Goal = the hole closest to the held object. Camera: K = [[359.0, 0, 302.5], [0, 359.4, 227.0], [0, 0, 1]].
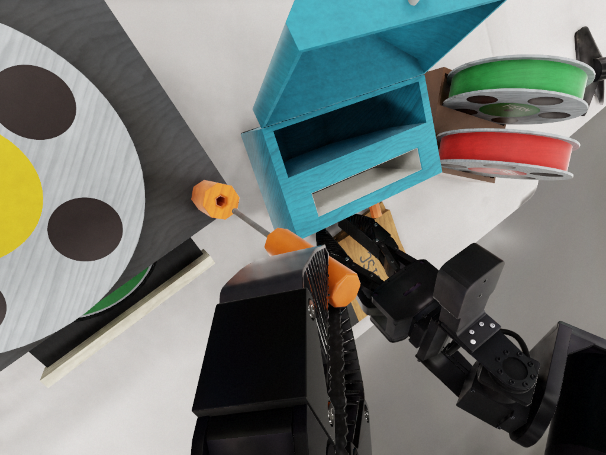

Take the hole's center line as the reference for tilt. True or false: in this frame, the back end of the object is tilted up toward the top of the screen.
False
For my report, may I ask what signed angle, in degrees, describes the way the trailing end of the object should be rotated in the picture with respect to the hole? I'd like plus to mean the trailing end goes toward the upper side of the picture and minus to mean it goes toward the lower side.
+12°
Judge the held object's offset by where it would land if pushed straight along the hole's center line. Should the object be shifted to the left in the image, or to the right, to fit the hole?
It should be shifted to the left.
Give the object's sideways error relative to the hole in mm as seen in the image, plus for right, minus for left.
+1.2 mm
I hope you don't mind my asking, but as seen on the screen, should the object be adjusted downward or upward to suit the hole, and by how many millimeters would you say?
Upward, 2.9 mm
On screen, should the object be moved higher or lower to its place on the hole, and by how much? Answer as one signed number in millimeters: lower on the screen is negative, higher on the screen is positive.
+2.9 mm
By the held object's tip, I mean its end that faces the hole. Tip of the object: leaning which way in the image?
Left
